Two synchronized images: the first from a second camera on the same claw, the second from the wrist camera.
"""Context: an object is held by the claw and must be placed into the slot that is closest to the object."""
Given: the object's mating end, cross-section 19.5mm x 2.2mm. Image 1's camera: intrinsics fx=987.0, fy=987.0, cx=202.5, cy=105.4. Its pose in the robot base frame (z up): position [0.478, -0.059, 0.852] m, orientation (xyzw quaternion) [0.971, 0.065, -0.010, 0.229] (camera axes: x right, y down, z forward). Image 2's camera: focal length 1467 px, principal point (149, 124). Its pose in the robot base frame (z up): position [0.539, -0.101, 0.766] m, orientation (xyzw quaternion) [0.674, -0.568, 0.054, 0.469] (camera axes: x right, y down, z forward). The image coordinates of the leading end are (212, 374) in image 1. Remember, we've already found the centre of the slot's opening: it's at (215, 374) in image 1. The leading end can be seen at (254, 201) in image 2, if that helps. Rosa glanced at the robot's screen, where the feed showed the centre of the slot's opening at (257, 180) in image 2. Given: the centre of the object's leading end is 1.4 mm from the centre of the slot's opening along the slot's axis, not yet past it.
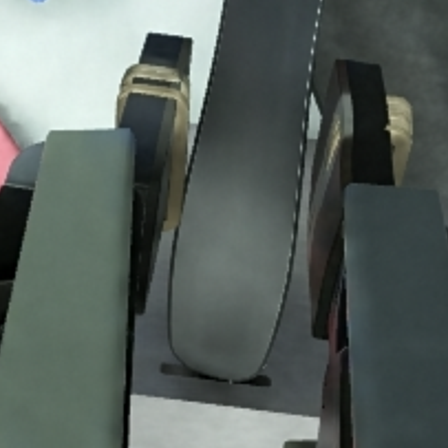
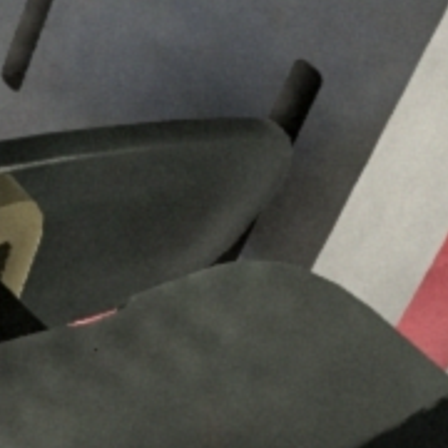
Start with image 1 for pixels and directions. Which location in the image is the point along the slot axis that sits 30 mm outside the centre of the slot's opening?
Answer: (238, 237)
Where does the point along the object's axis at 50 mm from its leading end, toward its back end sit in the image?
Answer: (254, 131)
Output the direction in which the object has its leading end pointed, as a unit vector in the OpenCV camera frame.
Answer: [-0.12, 0.88, 0.46]
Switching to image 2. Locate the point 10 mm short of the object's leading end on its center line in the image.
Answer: (158, 220)
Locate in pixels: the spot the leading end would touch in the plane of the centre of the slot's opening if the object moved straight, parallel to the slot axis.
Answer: (267, 199)
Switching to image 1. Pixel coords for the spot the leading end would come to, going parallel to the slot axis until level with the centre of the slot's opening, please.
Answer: (211, 380)
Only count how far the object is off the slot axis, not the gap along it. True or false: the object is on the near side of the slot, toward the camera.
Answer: True
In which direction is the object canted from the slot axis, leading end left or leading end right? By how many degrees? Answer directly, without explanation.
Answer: 0°
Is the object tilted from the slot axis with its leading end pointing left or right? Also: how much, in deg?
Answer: 0°
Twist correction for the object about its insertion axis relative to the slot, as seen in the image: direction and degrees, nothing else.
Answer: counterclockwise 12°
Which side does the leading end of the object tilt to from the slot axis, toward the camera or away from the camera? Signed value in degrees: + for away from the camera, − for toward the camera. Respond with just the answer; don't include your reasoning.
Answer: 1
